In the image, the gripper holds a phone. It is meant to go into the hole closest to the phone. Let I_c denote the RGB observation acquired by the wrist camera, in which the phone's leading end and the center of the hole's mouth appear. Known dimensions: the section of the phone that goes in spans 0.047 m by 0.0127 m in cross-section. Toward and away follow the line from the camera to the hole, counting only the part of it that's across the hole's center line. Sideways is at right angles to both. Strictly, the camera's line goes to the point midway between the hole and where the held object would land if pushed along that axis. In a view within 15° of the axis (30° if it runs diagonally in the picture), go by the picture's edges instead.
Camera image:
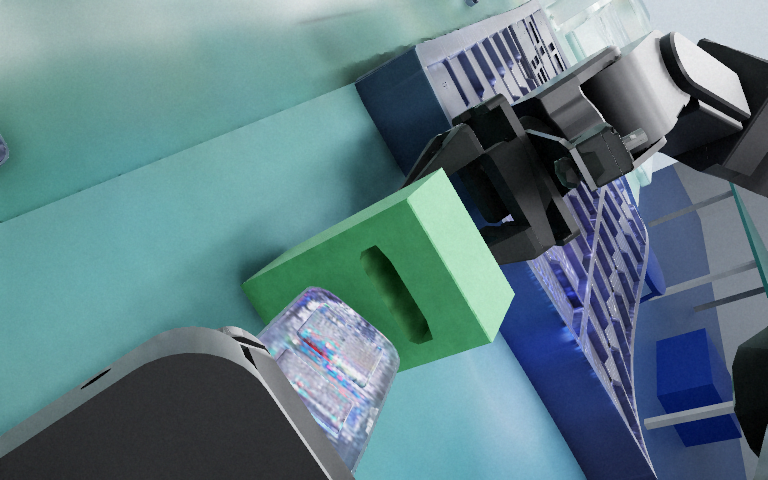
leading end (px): (354, 322)
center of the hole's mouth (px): (396, 296)
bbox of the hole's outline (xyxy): [359, 247, 430, 343]
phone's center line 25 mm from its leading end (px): (334, 351)
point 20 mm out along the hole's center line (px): (377, 319)
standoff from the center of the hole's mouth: 24 mm
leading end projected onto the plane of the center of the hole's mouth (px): (379, 294)
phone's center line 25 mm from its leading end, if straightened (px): (324, 356)
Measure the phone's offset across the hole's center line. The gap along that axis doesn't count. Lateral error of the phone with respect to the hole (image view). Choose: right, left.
Left
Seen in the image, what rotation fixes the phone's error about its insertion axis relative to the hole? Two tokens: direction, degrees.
clockwise 21
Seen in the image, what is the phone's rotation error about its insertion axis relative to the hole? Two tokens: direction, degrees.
anticlockwise 21
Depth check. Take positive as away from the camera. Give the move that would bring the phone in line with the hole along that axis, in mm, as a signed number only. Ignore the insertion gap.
-5
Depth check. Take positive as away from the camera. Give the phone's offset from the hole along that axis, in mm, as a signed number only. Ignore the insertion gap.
+5
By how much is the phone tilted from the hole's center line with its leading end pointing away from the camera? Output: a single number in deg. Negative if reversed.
11
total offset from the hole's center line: 8 mm
